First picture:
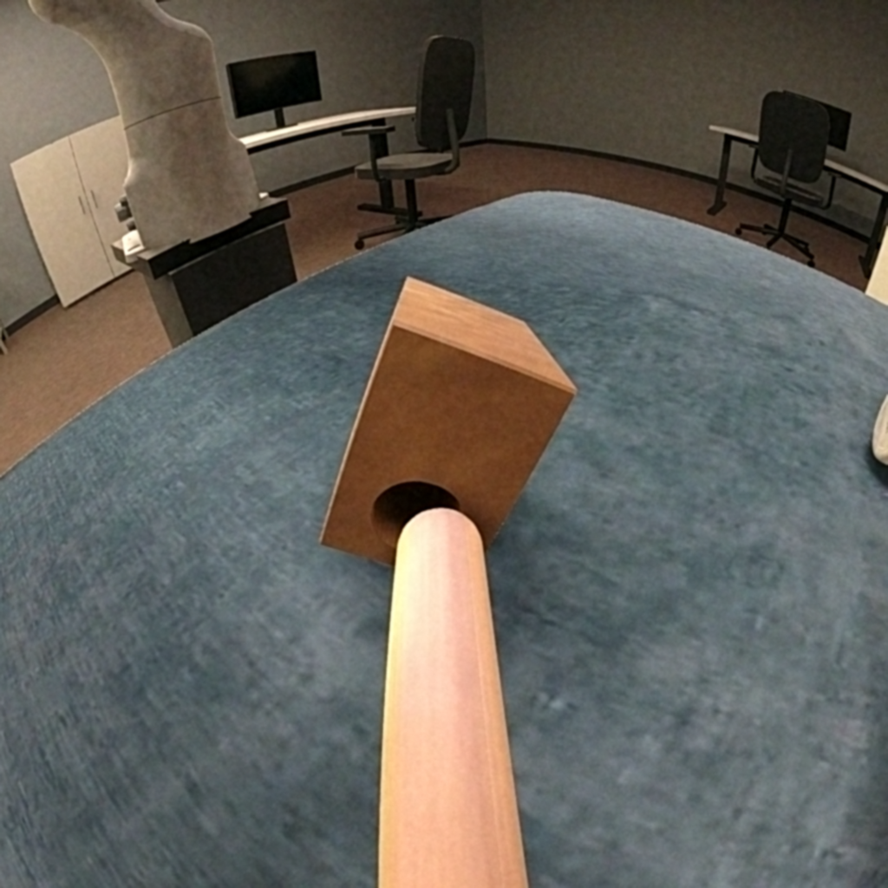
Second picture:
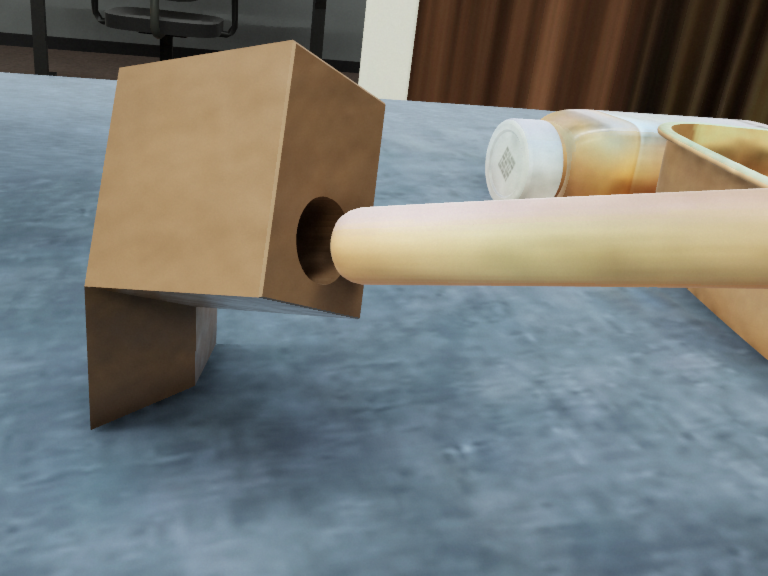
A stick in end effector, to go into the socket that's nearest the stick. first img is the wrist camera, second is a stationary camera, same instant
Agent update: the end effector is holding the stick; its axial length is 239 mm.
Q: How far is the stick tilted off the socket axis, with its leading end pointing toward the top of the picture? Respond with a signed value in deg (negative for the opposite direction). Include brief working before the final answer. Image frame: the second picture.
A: Leading end at x=343, y=246
50 mm back along its center line: x=593, y=242
If it were straight, that would be at x=592, y=250
The difference has a component of 7.9 px toward the top of the picture
At about 6.07 px/mm, that's 7.9 / 6.07 = 1.3 mm
Its rear end leans asin(1.3 / 50) = 1° that way, so its leading end points toward the bottom of the picture
So: -1
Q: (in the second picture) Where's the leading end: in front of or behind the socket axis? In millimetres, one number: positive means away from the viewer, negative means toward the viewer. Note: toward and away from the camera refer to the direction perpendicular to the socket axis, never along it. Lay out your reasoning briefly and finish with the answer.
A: The second picture: leading end at x=343, y=246, socket at x=324, y=240
The first picture: leading end at x=439, y=531, socket at x=417, y=519
Let g be the gap along the axis, d the offset away from the second picture's camera, and s the offset downward in the second picture
s ≈ 1.1 mm
In the second picture it looks 3.8 mm out along the axis: 0.81 g + 0.59 d = 3.8
In the first picture it looks 4.3 mm across the axis (right is positive): 0.99 d - 0.12 s = 4.3
Solving: g = 1.4 mm, d = 4.5 mm
So: 4.5
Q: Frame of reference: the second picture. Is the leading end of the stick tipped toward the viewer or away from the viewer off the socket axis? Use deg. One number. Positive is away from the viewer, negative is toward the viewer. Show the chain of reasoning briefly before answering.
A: If it were straight, the stick would be seen about 55° from end-on
It's seen about 56° from end-on
Its rear end leans 56 - 55 = 1° away from the viewer, so its leading end points toward the viewer
So: -1
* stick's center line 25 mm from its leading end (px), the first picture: x=445, y=636
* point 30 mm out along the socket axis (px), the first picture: x=413, y=650
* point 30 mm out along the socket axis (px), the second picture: x=463, y=242
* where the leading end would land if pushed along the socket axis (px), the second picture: x=337, y=246
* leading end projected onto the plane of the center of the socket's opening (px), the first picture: x=439, y=526
